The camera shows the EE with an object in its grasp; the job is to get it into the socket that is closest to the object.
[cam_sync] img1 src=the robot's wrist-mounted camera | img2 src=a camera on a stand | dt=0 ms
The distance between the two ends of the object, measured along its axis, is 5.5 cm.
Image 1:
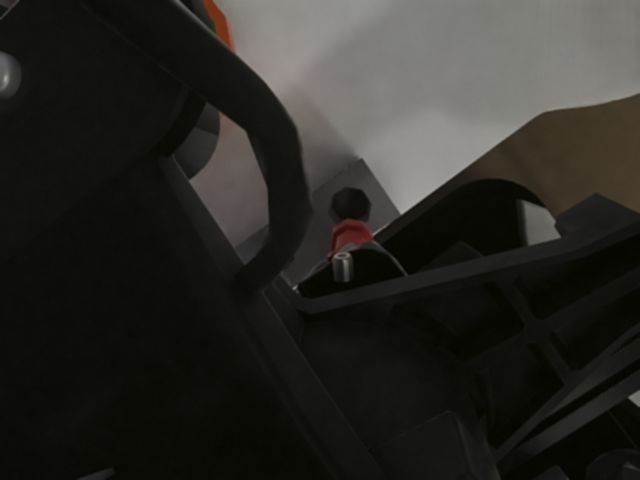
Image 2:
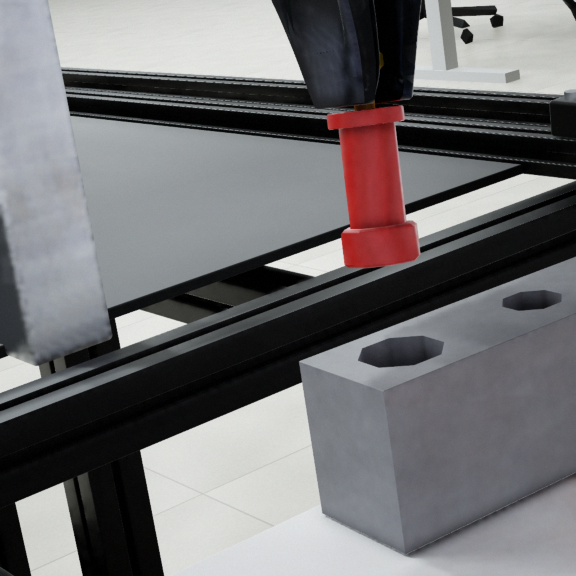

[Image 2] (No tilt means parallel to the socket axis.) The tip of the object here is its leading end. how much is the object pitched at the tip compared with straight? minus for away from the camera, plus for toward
+11°
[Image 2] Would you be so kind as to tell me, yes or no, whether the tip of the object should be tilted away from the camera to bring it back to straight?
Yes
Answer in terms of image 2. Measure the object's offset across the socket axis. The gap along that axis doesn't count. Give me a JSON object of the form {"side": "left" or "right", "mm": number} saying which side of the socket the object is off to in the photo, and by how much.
{"side": "left", "mm": 1.6}
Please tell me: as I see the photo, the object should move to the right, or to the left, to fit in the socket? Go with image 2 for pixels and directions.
To the right
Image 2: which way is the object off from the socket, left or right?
left
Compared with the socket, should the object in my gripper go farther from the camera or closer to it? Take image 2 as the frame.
It should go closer to the camera.
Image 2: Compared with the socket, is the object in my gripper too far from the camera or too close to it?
It's too far from the camera.
